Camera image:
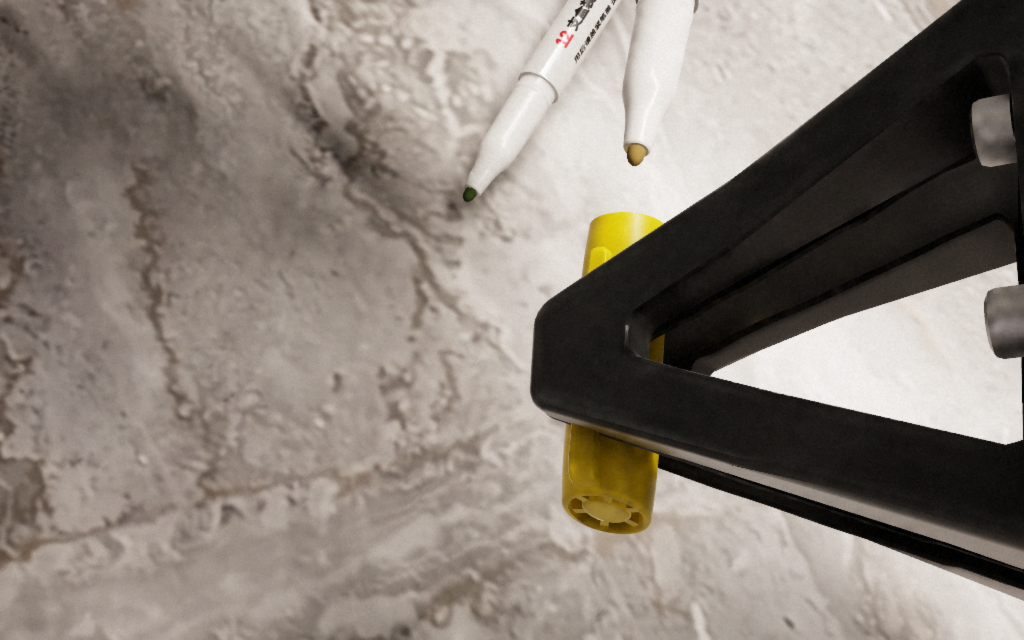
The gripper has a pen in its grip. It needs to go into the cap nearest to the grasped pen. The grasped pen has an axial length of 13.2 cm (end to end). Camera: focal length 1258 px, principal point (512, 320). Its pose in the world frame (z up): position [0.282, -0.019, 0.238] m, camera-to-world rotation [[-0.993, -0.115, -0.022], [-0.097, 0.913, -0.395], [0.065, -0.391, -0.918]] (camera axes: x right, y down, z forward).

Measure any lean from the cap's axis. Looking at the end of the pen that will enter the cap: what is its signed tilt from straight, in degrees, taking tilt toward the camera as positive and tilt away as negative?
10.9°
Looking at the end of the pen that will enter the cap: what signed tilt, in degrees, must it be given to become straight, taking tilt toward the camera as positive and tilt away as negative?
-10.9°
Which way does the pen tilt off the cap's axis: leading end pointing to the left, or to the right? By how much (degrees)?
5.6 deg left
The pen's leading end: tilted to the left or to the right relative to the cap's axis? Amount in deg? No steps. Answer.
5.6 deg left
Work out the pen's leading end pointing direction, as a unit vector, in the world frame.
[0.12, 0.99, 0.11]
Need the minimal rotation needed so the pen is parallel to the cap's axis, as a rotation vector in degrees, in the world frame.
[-10, 0, 7]
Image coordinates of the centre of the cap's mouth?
(628, 228)
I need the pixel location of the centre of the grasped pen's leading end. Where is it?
(633, 165)
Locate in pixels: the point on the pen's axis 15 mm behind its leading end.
(649, 85)
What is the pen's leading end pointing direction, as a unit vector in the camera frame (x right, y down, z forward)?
[-0.21, 0.85, -0.49]
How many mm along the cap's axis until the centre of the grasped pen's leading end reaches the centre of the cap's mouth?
9.8 mm
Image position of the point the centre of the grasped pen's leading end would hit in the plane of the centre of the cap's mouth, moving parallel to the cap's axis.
(628, 228)
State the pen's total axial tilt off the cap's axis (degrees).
12.2
